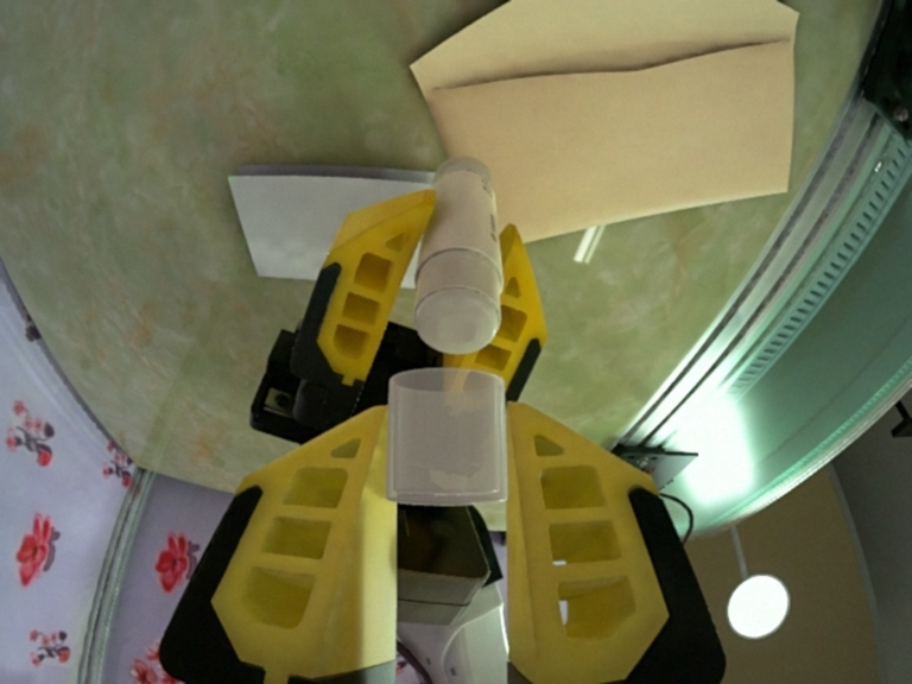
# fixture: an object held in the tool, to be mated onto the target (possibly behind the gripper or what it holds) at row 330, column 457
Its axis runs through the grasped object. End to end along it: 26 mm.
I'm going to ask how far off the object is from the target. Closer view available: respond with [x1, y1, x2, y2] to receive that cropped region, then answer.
[280, 230, 600, 550]
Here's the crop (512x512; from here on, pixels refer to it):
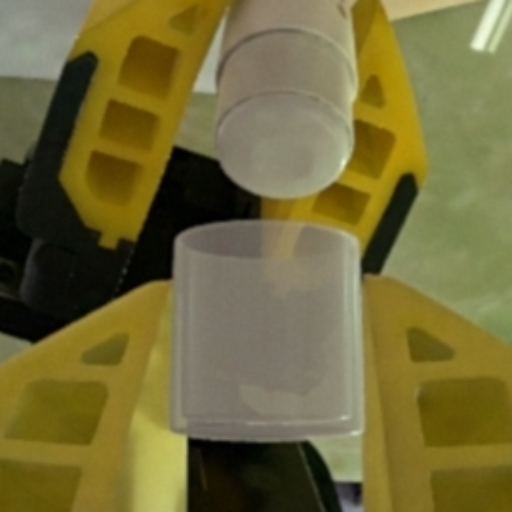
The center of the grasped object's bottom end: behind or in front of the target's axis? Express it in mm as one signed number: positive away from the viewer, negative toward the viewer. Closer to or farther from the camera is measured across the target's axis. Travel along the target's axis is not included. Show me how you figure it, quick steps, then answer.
Leading end at [267, 242], target at [283, 159]
Gap along the axis ≈ 16.2 mm
Pushed straight on, it lands at [270, 160]
Its miss has a component of 0.9 px away from the viewer
Scale that way ≈ 4.6 px/mm
Offset = 0.9 / 4.6 = 0.2 mm
=> 0.2
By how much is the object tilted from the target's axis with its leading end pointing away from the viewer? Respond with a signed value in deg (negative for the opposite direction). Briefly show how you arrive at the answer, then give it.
If it were straight, the object would be seen about 52° from end-on
It's seen about 77° from end-on
Its back end leans 77 - 52 = 25° away from the viewer, so its leading end points toward the viewer
=> -25
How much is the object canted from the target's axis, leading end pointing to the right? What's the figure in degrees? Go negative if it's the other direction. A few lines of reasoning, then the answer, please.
Leading end at [267, 242]
20 mm back along its center line: [266, 387]
If it were straight, that would be at [262, 371]
The difference has a component of 4.3 px to the right
At about 7.88 px/mm, that's 4.3 / 7.88 = 0.5 mm
Its back end leans asin(0.5 / 20) = 1° that way, so its leading end points to the left
=> -1
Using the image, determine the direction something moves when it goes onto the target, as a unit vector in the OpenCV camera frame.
[0.02, -0.72, 0.69]
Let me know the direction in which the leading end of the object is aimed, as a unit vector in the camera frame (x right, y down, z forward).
[0.00, -0.95, 0.31]
